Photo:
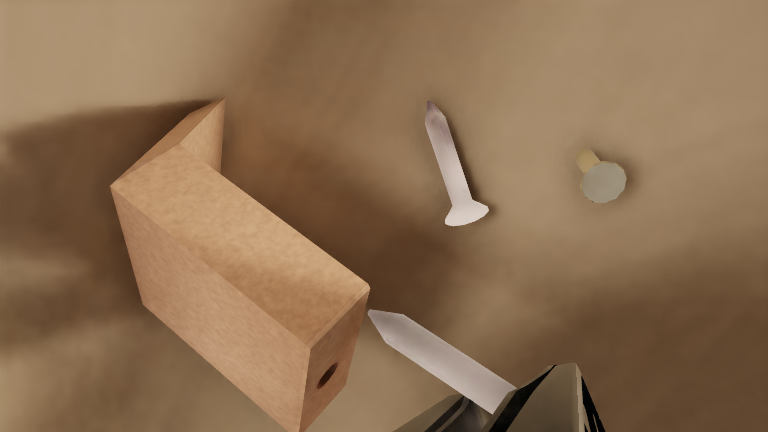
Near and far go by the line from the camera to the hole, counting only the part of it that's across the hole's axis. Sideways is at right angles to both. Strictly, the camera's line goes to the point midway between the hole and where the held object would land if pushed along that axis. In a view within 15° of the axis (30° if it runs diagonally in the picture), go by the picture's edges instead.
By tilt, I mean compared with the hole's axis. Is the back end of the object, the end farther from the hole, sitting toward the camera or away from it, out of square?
Toward the camera

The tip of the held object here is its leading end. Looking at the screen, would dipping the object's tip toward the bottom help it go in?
No

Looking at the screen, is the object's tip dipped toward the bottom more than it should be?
Yes

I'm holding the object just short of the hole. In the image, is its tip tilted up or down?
Down

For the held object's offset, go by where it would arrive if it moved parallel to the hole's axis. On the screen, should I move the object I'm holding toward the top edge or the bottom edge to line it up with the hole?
bottom

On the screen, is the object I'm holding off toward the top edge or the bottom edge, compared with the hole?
top

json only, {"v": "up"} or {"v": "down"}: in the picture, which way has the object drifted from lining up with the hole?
{"v": "up"}

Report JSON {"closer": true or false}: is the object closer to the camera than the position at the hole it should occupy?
{"closer": true}

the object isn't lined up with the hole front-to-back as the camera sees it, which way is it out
forward, toward the camera
